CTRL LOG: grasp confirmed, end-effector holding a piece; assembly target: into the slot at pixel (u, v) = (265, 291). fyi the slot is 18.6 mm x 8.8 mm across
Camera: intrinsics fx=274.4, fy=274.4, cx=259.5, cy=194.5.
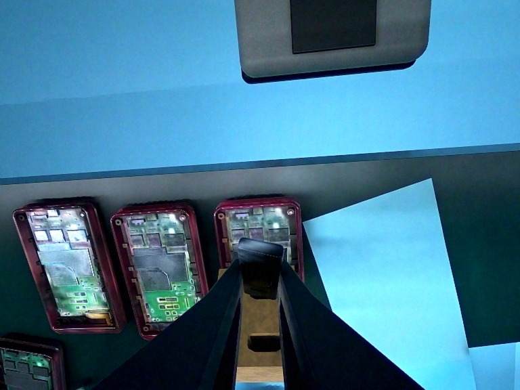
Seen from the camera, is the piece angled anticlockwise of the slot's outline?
No

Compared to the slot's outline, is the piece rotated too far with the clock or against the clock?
with

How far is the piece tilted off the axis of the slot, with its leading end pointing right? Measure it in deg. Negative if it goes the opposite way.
-5

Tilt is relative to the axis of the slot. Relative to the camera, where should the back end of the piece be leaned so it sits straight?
Away from the camera

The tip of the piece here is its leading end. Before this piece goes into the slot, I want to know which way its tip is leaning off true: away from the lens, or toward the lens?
Away from the lens

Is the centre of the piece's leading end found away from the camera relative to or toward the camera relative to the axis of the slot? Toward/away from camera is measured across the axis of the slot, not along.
toward

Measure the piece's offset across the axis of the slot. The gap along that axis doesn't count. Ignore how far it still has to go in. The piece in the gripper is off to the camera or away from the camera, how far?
To the camera, 12.8 mm.

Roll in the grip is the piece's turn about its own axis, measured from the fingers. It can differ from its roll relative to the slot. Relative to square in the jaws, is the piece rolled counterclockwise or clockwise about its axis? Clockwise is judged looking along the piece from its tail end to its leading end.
clockwise

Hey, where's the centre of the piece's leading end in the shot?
(260, 292)

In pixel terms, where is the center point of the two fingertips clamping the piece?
(260, 270)

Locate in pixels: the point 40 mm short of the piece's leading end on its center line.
(260, 254)

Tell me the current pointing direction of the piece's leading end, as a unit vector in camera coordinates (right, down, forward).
[0.00, 0.62, 0.79]

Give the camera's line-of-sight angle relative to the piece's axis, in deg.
18°

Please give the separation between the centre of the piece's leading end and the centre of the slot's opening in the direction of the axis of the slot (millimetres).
28.3 mm

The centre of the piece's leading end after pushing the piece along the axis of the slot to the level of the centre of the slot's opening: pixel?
(267, 314)
